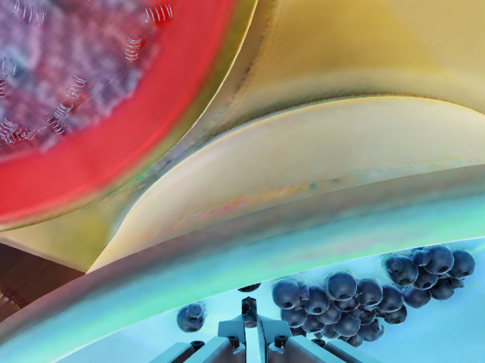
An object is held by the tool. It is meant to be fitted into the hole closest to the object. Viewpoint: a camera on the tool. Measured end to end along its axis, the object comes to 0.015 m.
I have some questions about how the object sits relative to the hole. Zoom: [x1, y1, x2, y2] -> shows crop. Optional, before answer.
[220, 240, 320, 340]
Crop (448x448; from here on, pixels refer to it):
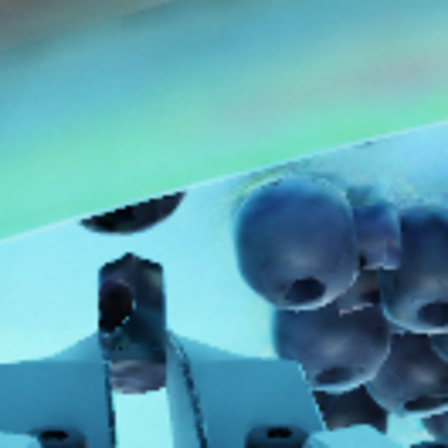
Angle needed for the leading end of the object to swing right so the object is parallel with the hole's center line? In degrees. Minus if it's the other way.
-5.4
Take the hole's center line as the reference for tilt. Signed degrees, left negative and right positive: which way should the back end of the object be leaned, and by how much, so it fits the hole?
+5.4°
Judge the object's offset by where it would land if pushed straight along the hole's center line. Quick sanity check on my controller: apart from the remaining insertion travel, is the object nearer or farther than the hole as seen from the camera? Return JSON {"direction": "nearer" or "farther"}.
{"direction": "farther"}
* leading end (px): (130, 257)
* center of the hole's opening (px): (126, 212)
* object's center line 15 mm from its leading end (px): (134, 374)
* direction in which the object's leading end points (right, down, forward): [-0.02, -0.73, 0.68]
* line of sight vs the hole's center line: 61.6°
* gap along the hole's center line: 3.2 mm
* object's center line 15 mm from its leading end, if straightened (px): (146, 373)
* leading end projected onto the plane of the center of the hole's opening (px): (126, 233)
